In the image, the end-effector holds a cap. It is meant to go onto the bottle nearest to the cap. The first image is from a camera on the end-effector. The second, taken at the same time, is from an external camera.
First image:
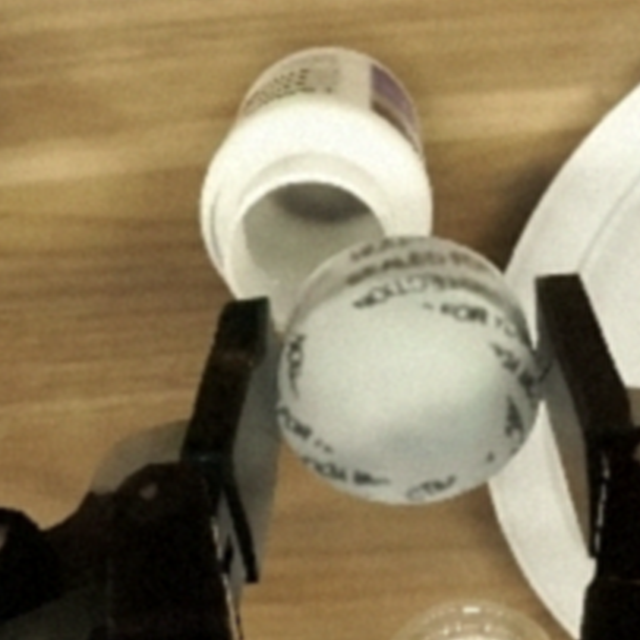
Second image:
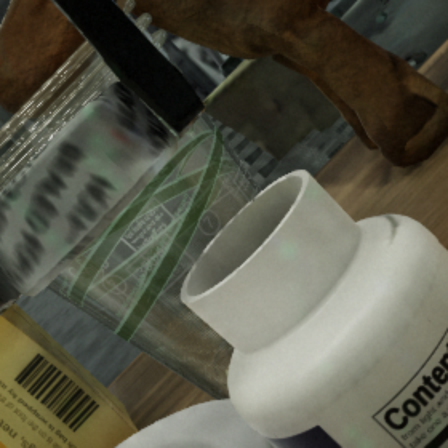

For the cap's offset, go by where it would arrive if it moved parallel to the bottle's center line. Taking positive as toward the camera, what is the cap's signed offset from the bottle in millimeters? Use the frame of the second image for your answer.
-9.5 mm
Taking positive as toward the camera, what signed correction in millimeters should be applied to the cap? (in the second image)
+9.5 mm
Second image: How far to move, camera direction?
9.5 mm toward the camera.
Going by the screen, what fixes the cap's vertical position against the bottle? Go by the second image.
Bring it higher
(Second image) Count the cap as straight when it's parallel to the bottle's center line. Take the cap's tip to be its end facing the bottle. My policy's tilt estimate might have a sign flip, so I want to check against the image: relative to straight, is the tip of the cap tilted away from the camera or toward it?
The tip is tilted toward the camera.
